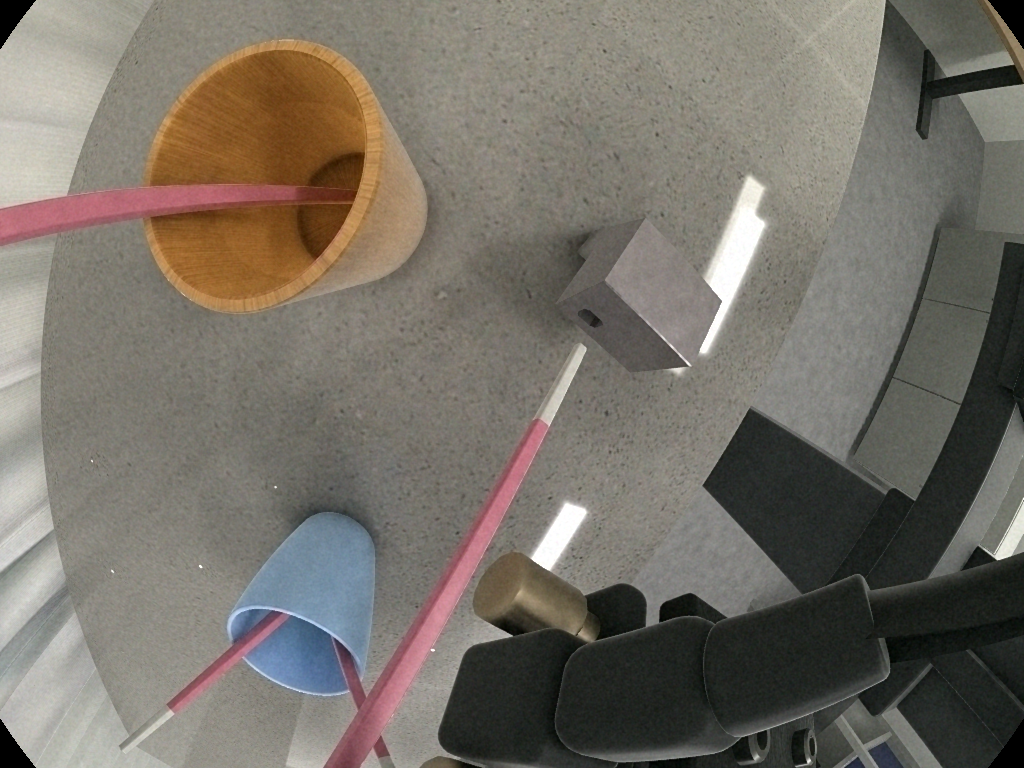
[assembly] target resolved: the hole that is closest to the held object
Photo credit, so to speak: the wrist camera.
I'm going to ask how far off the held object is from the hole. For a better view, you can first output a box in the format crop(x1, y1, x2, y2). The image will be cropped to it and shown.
crop(540, 270, 670, 400)
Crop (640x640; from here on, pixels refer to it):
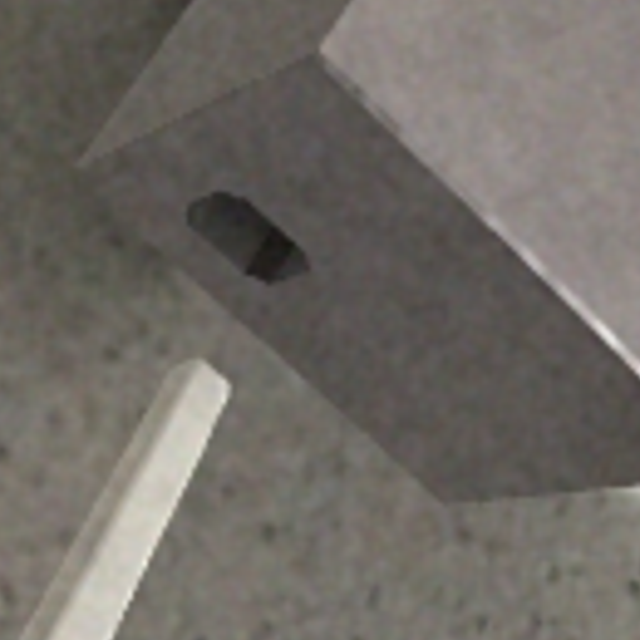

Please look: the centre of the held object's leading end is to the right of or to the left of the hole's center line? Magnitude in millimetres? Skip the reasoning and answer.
3.3 mm right

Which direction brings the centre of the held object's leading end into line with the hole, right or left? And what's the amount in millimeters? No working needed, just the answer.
3.3 mm left

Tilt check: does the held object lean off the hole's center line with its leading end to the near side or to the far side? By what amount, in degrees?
16° to the far side

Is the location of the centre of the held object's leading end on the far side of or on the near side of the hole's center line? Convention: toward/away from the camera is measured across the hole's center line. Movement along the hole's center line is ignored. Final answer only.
near side

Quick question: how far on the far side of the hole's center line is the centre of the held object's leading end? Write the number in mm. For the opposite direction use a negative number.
-3.8

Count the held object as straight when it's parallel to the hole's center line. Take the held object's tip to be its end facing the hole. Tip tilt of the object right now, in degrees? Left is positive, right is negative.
+4°

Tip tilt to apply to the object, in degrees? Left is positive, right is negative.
-4°
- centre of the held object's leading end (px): (203, 374)
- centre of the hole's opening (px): (245, 238)
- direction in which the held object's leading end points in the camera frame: [0.45, -0.75, 0.48]

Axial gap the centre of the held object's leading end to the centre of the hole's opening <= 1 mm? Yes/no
no
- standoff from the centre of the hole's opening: 14.7 mm
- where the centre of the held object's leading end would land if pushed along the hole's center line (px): (288, 242)
